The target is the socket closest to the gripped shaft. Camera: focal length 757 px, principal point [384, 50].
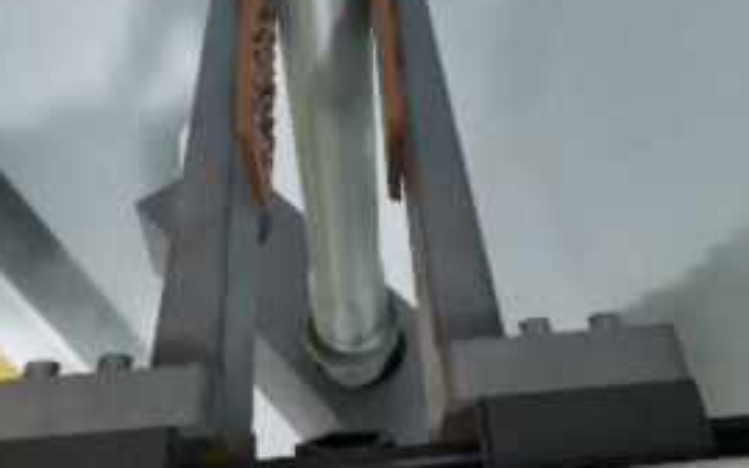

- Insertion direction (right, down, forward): [0.02, 0.84, 0.54]
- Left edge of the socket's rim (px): [313, 349]
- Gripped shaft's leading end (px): [354, 355]
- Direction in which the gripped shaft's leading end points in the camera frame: [0.02, 0.75, 0.66]
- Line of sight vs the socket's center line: 36°
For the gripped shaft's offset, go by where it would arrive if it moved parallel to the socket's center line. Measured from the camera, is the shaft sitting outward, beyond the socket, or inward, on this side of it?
Inward
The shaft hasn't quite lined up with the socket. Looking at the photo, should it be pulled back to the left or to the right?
It should be pulled back to the right.
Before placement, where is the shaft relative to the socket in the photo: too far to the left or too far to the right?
It's too far to the left.
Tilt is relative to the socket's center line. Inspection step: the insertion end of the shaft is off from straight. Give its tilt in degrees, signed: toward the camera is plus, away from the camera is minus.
-8°
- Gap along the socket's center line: 1.8 mm
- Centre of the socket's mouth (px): [360, 345]
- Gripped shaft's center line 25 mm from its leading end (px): [350, 316]
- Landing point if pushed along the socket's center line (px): [354, 359]
